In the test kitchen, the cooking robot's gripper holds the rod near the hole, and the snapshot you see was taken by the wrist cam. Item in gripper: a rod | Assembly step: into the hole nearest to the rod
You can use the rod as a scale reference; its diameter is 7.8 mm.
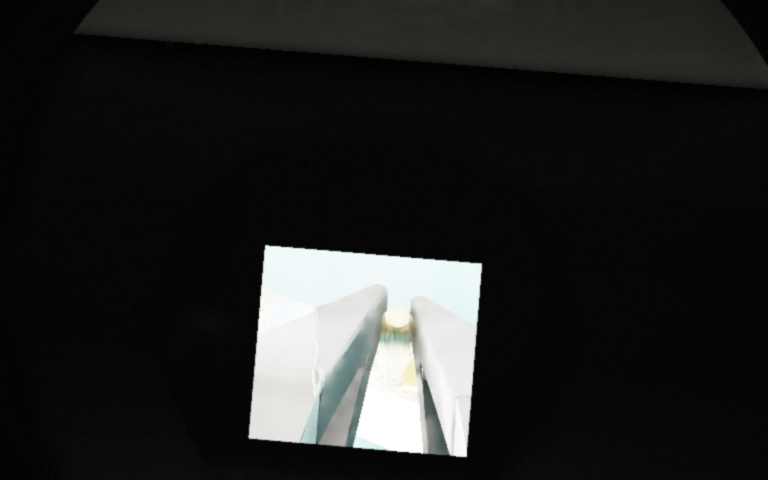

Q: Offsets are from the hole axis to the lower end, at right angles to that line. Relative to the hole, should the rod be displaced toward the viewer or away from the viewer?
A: Toward the viewer
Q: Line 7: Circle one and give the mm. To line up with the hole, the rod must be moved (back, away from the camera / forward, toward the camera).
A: Forward, toward the camera, 2.0 mm
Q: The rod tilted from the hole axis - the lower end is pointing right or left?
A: Left
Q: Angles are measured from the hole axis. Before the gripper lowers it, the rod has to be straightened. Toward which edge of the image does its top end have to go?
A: Left
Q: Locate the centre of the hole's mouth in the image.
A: (413, 372)
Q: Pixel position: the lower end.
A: (393, 365)
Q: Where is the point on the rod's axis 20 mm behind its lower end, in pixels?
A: (396, 326)
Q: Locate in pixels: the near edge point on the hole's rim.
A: (417, 385)
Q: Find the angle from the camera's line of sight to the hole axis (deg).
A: 26.9°
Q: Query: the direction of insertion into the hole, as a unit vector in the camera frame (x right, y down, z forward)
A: [0.17, 0.57, 0.80]
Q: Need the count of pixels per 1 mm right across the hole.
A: 3.7
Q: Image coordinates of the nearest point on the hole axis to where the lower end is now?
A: (411, 366)
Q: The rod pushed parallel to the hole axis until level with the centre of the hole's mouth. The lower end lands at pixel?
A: (395, 371)
